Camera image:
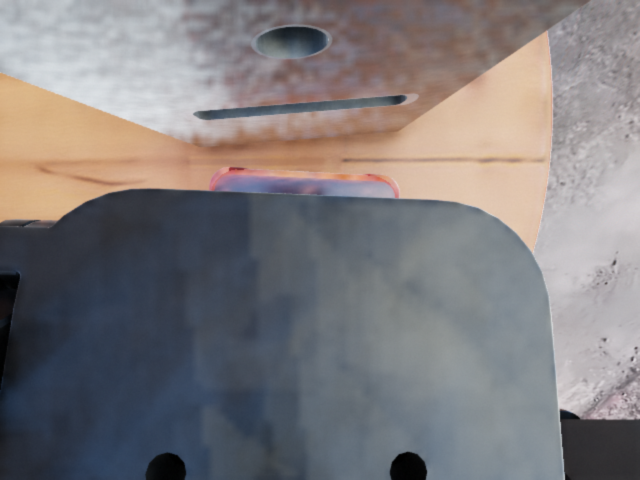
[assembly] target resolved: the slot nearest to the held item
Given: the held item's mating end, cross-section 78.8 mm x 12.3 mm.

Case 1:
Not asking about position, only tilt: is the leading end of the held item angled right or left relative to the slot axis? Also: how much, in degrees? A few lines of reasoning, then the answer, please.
Leading end at [307, 170]
10 mm back along its center line: [306, 195]
If it were straight, that would be at [309, 195]
The difference has a component of 3.1 px left
At about 2.38 px/mm, that's 3.1 / 2.38 = 1.3 mm
Its rear end leans asin(1.3 / 10) = 7° that way, so its leading end points right
=> Right, 7°
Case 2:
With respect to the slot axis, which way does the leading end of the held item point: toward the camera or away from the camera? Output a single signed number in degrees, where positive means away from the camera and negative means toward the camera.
2
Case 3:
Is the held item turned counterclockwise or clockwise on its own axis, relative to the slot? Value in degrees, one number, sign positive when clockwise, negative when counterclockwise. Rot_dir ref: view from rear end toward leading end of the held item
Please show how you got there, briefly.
Across its leading end, its midline runs from [220, 166] to [391, 175]
Matched to the slot, that would run from [221, 166] to [391, 175]
So it's rolled about 2° clockwise
=> 2
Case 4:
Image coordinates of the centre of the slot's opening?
[301, 108]
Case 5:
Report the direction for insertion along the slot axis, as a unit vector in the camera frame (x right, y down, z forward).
[-0.08, -0.99, -0.15]
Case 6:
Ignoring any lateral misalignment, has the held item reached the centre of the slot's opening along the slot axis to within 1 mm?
No
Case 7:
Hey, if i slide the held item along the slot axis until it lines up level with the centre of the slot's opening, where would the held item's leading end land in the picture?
[302, 110]
